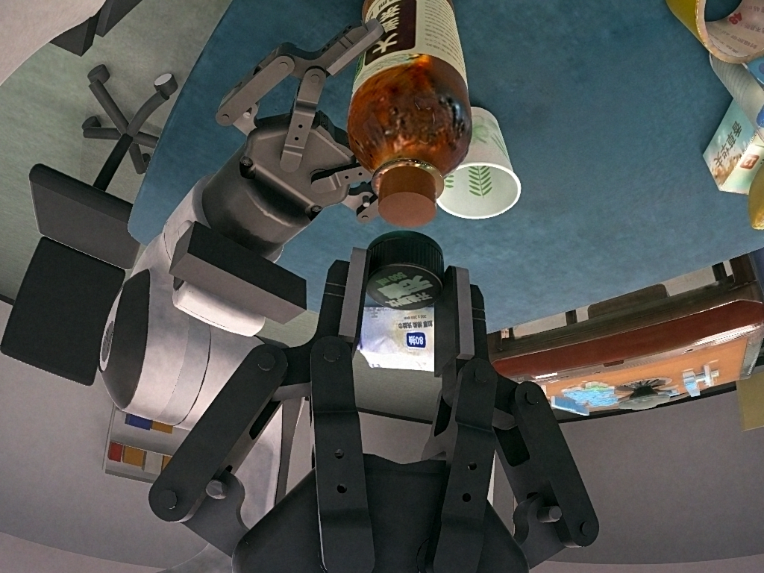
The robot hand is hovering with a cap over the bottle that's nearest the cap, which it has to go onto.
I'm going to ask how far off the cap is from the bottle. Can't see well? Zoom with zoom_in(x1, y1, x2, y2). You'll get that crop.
zoom_in(320, 160, 500, 340)
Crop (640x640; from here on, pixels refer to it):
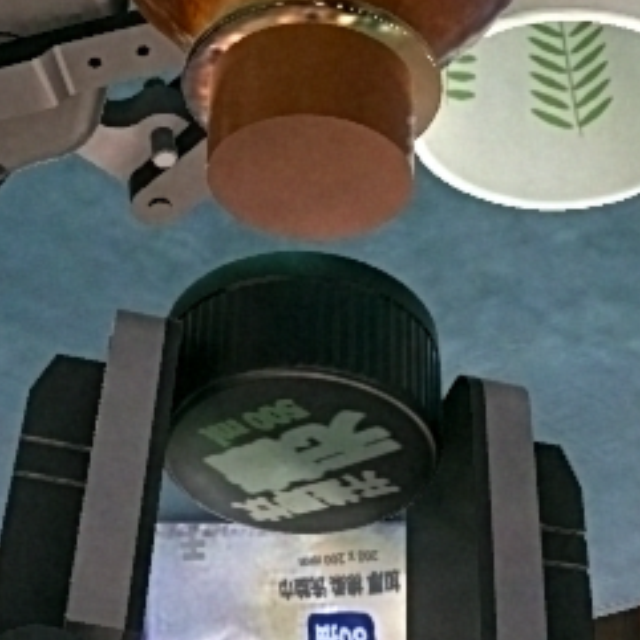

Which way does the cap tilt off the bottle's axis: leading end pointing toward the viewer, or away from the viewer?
away

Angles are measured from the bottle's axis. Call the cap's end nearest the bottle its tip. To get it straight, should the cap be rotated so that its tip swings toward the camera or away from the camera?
Toward the camera

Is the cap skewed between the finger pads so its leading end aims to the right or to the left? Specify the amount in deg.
0.1 degrees right

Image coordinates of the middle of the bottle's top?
(309, 181)

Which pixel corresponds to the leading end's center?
(301, 345)

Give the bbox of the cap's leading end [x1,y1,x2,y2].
[164, 249, 438, 427]

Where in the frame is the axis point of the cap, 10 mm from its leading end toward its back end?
(298, 415)

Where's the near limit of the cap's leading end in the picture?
(306, 248)

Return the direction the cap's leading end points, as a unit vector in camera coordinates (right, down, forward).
[0.07, -0.80, 0.59]

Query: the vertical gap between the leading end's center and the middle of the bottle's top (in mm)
23.0

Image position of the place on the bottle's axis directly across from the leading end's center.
(299, 344)

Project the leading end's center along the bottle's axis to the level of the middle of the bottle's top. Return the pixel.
(311, 181)
